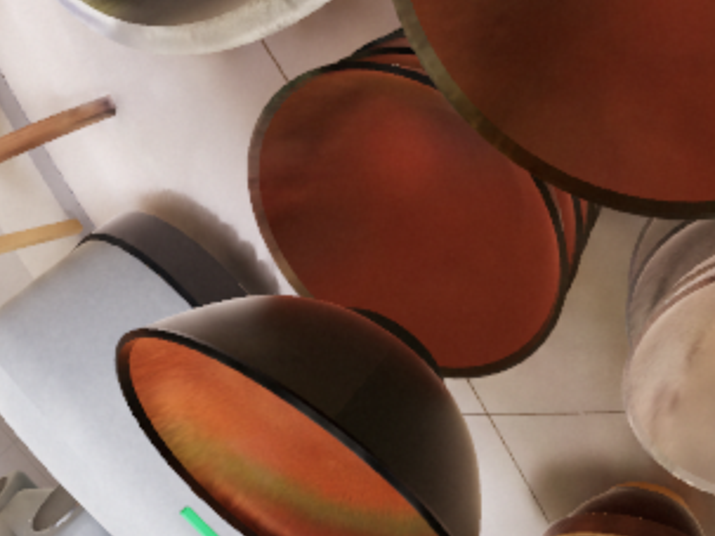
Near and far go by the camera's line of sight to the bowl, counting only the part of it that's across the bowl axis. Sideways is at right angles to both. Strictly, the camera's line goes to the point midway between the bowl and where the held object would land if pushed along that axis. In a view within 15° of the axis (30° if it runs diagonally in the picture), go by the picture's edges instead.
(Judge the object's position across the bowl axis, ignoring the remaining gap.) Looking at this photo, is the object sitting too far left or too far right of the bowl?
It's sitting too far right.

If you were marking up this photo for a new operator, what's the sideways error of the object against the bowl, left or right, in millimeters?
Right, 25 mm

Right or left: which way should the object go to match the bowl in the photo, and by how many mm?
Left, 25 mm

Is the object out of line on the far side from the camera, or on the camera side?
On the far side from the camera, 23 mm.
